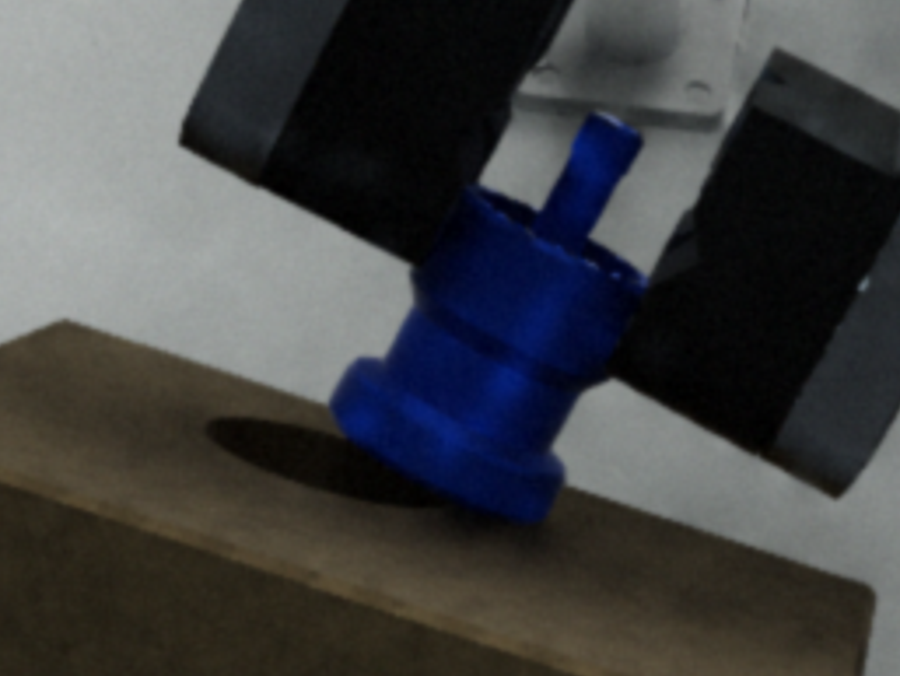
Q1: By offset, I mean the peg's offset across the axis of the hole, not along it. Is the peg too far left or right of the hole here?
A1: right
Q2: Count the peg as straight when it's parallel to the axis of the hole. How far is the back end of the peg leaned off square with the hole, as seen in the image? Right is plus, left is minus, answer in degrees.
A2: 11°
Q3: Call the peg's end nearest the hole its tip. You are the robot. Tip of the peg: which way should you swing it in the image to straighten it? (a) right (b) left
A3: a
